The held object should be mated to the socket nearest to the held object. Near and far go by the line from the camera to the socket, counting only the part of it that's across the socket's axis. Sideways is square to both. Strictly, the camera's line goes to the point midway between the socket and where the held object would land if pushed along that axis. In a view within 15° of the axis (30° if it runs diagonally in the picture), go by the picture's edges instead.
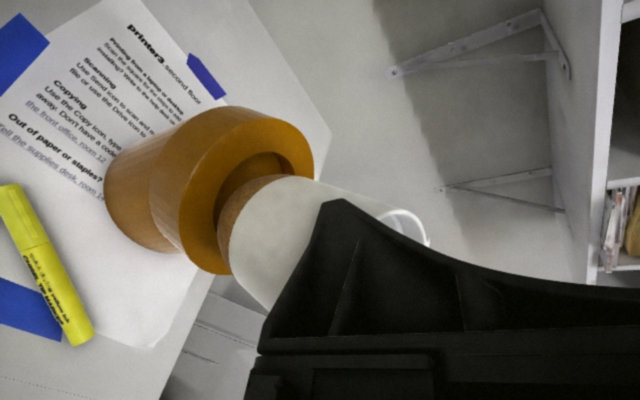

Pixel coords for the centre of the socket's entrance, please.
x=259, y=201

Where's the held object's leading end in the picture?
x=262, y=222

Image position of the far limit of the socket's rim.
x=285, y=218

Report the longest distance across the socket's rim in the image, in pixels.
105 px

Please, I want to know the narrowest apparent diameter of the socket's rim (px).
72 px

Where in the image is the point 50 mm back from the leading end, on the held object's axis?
x=302, y=247

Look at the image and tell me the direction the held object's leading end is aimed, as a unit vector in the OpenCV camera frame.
[-0.65, -0.27, 0.71]

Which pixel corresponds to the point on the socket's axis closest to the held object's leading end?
x=274, y=210

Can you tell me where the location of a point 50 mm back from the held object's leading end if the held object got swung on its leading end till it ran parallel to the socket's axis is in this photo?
x=310, y=253

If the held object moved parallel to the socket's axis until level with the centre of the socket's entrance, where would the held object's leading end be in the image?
x=247, y=212

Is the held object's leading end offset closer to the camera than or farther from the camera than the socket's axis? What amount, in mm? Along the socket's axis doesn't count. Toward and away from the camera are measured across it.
closer, 4.6 mm

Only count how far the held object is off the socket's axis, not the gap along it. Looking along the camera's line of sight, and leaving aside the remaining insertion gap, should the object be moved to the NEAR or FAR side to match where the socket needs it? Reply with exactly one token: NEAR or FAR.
FAR

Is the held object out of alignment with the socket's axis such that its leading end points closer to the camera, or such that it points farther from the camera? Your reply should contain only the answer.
farther

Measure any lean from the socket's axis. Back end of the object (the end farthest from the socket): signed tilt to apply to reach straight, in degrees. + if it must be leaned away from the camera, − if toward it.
12.4°

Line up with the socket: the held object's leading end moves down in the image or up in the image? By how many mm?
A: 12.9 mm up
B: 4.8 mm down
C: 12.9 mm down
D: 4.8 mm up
A

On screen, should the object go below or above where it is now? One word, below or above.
above
